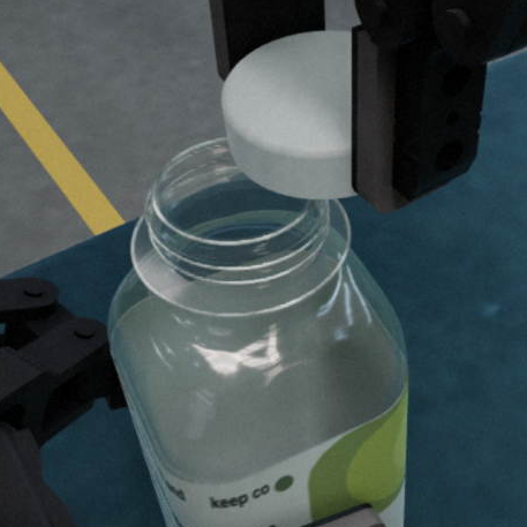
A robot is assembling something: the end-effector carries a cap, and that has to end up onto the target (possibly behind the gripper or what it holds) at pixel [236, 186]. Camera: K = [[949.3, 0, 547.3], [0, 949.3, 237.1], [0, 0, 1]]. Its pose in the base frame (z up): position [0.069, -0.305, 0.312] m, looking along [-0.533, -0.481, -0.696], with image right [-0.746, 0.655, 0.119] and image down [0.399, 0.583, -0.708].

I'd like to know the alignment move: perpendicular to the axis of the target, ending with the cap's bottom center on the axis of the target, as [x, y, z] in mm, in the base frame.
[19.0, -4.7, 0.0]

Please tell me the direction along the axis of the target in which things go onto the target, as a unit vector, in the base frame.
[0.00, 0.00, -1.00]

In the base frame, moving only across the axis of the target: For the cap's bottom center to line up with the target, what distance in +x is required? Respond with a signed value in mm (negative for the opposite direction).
19.0

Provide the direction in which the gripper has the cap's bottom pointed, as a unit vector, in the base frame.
[-0.07, 0.01, -1.00]

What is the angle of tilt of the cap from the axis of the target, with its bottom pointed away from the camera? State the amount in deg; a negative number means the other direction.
1

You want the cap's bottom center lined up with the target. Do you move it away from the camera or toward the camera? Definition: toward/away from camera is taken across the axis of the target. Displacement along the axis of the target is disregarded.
toward
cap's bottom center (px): (329, 132)
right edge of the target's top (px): (319, 180)
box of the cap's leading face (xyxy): [229, 73, 427, 199]
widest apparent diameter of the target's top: 169 px
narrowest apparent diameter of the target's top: 107 px
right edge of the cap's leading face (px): (426, 121)
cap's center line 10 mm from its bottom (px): (324, 92)

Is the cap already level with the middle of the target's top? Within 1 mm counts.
no
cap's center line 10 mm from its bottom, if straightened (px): (327, 91)
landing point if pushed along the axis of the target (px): (331, 165)
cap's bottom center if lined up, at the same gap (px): (231, 152)
